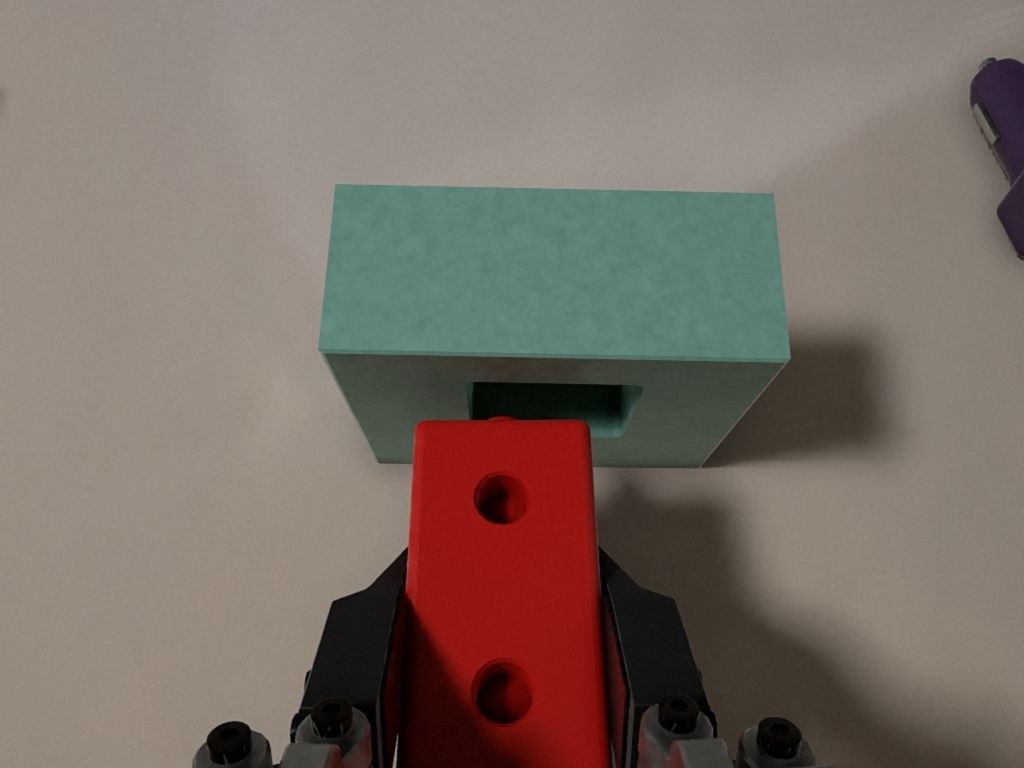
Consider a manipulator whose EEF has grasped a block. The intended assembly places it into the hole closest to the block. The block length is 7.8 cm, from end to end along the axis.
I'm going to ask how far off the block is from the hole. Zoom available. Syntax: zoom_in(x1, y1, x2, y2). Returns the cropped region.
zoom_in(260, 148, 880, 768)
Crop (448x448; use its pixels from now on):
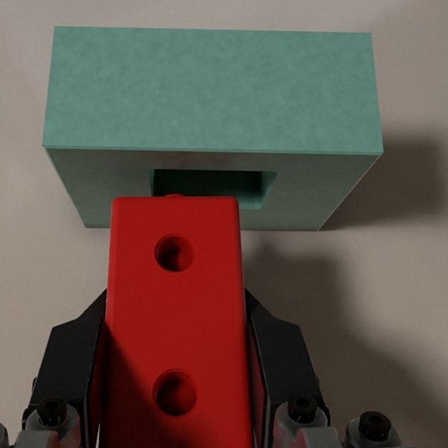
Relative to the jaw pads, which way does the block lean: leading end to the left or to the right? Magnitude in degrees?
0°
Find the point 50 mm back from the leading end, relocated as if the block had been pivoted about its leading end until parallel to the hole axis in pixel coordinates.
x=171, y=369
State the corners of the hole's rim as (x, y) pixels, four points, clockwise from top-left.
x=148, y=168, x=278, y=171, x=261, y=209, x=152, y=207
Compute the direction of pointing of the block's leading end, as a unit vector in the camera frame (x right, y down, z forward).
[-0.01, -0.85, 0.52]
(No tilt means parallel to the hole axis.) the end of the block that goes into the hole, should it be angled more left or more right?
right
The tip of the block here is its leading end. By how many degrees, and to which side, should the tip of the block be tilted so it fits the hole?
2° to the right
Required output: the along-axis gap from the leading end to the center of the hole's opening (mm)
3.6 mm
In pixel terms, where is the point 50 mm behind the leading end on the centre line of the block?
x=176, y=364
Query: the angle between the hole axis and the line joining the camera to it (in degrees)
71°
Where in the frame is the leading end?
x=175, y=198
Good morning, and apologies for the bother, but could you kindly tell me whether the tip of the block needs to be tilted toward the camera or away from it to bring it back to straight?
Toward
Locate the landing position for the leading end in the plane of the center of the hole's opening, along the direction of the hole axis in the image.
x=175, y=186
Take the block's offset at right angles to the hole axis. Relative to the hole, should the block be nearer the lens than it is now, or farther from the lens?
Farther
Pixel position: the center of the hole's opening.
x=210, y=190
